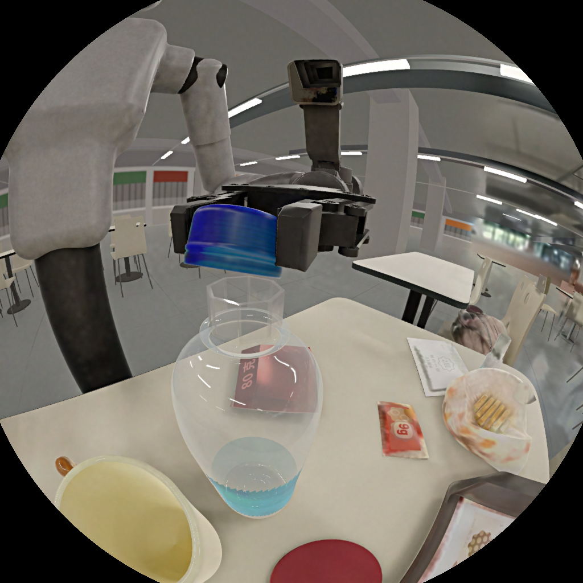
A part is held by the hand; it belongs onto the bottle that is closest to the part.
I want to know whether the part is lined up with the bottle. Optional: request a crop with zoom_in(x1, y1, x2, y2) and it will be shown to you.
zoom_in(110, 150, 320, 360)
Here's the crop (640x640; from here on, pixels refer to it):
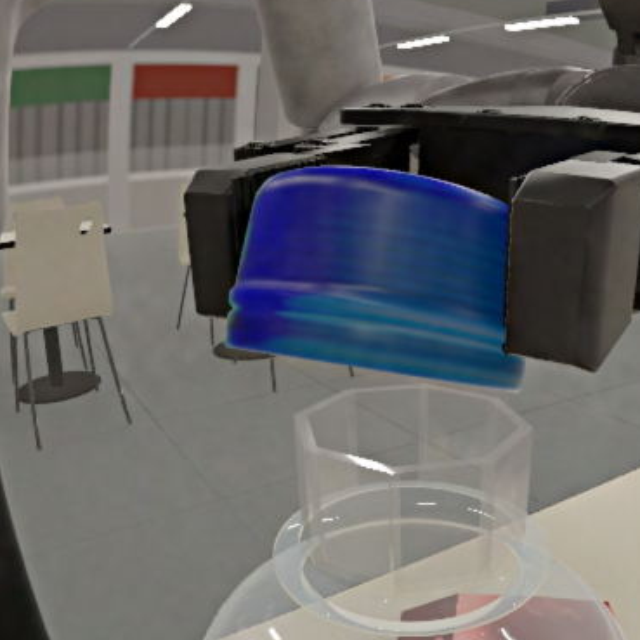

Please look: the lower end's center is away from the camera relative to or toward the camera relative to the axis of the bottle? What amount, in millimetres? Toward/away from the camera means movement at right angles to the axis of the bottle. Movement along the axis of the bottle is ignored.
Toward, 0.3 mm

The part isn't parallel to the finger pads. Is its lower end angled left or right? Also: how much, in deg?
0°

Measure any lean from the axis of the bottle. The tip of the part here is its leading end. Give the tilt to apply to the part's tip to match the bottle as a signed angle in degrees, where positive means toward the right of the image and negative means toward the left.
+9°

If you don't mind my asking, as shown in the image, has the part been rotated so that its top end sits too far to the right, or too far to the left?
Its top end sits 9° too far to the right.

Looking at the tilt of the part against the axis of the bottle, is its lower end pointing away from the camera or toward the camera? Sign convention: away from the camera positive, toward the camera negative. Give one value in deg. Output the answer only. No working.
-17

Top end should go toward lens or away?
toward

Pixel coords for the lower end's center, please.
[371, 369]

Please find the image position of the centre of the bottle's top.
[410, 421]

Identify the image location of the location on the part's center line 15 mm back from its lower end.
[397, 228]

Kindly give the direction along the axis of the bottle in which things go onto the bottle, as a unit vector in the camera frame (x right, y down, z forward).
[-0.09, 0.93, 0.37]

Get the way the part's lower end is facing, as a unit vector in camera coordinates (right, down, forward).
[-0.16, 0.99, 0.05]

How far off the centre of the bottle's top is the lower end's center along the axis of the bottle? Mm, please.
5.9 mm

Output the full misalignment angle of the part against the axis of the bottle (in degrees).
19°
